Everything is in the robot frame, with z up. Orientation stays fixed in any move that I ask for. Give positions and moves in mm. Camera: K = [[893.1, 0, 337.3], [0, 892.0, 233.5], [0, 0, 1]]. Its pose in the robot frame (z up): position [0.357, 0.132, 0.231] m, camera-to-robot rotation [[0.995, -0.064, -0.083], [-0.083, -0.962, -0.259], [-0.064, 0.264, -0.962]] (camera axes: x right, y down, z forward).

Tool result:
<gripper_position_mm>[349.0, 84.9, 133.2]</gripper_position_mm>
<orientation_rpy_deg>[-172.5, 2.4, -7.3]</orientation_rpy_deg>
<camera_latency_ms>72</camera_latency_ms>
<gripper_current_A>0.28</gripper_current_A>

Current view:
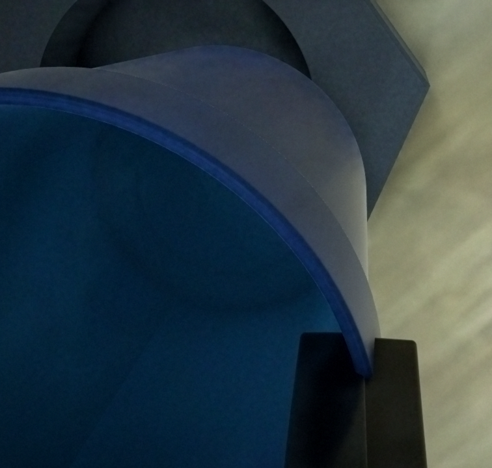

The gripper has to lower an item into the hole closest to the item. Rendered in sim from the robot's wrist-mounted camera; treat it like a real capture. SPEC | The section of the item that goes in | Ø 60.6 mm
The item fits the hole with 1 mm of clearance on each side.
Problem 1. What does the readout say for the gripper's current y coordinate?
84.9

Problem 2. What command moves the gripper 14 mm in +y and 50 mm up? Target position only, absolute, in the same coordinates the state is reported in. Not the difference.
[349.0, 98.9, 183.2]

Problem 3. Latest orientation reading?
[-172.5, 2.4, -7.3]
